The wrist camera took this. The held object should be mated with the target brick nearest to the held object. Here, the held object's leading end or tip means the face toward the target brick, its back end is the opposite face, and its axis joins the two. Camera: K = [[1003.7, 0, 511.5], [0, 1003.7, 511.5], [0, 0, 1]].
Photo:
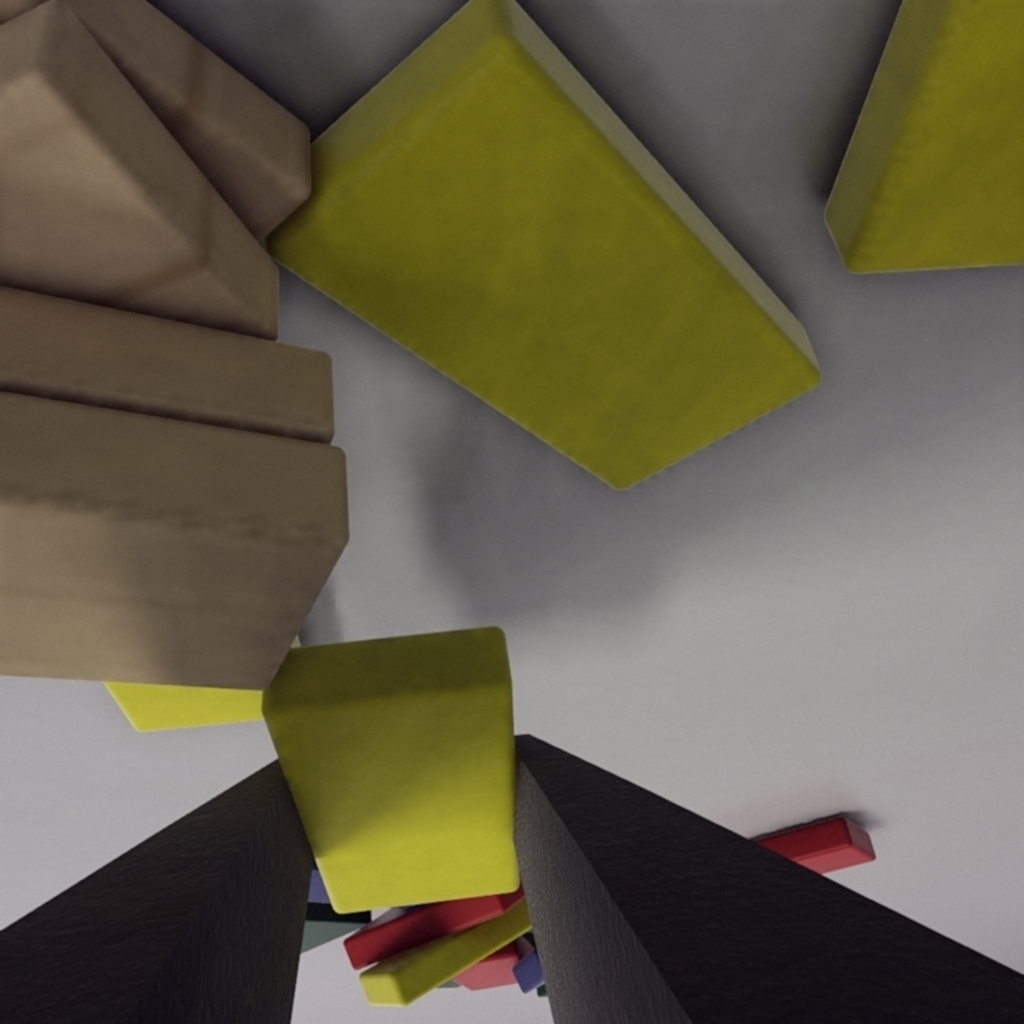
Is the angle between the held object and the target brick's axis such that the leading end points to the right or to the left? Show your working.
Leading end at (407, 755)
10 mm back along its center line: (412, 847)
If it were straight, that would be at (414, 853)
The difference has a component of 3.7 px to the left
At about 10.3 px/mm, that's 3.7 / 10.3 = 0.4 mm
Its back end leans asin(0.4 / 10) = 2° that way, so its leading end points to the right
Answer: right
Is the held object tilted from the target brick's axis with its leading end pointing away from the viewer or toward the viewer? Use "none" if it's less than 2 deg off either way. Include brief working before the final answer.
If it were straight, the held object would be seen about 70° from end-on
It's seen about 59° from end-on
Its back end leans 70 - 59 = 11° toward the viewer, so its leading end points away from the viewer
Answer: away
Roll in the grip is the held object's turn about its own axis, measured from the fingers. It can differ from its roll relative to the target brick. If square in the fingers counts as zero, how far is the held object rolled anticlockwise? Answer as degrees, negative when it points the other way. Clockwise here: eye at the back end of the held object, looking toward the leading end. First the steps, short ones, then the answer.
Across its leading end, its midline runs from (303, 767) to (509, 743)
Square in the fingers, that would run from (302, 765) to (509, 746)
So it's rolled about 2° anticlockwise
Answer: 2
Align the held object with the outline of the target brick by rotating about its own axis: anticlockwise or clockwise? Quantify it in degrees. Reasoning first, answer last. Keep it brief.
Across its leading end, its midline runs from (303, 767) to (509, 743)
Matched to the target brick, that would run from (302, 764) to (509, 747)
So it's rolled about 4° anticlockwise
Answer: clockwise, 4 deg
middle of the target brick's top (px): (182, 652)
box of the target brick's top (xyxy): [10, 543, 304, 734]
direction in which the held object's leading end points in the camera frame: [-0.12, -0.72, 0.69]
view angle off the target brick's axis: 64 deg
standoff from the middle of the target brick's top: 13.7 mm
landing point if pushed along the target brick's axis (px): (398, 637)
